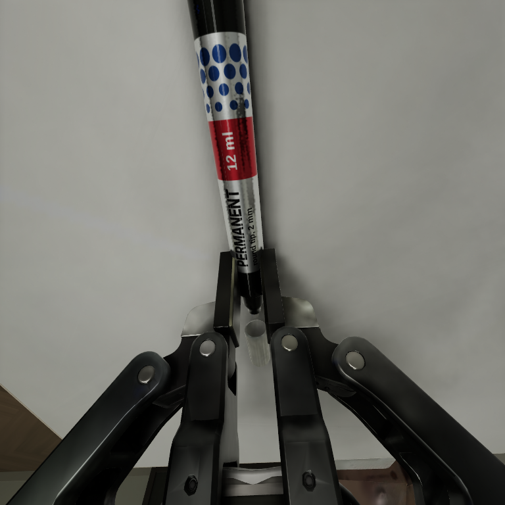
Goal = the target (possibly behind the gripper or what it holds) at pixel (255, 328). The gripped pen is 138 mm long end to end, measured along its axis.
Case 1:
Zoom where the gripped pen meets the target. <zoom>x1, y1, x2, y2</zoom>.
<zoom>200, 260, 300, 360</zoom>
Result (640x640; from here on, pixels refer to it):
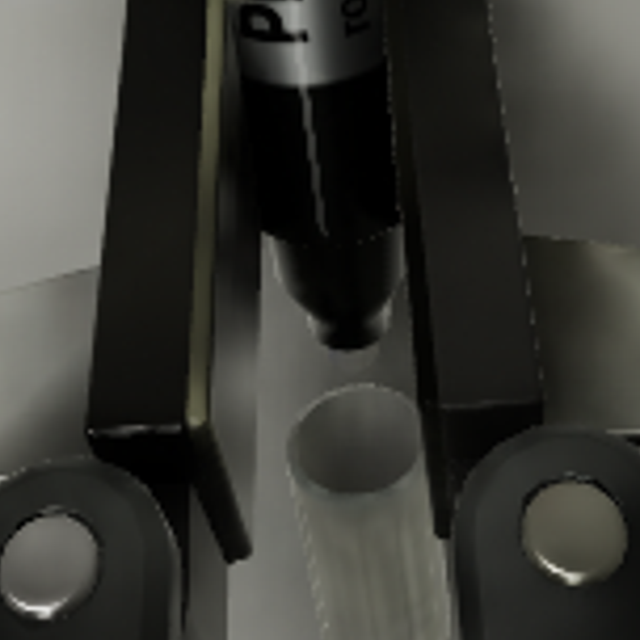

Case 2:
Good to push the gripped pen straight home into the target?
Yes. It's lined up and straight, so push it straight in.

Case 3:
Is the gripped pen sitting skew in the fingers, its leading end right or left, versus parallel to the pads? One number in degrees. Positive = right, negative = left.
0

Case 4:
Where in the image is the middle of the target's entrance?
(358, 440)

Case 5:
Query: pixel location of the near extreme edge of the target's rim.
(366, 493)

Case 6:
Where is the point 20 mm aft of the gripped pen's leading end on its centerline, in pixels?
(333, 195)

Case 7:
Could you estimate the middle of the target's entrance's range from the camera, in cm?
13.8 cm

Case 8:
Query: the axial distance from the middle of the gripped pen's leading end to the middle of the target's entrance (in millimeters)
9

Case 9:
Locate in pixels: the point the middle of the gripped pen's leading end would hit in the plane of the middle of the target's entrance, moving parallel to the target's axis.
(366, 441)

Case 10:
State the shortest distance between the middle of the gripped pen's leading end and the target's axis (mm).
1
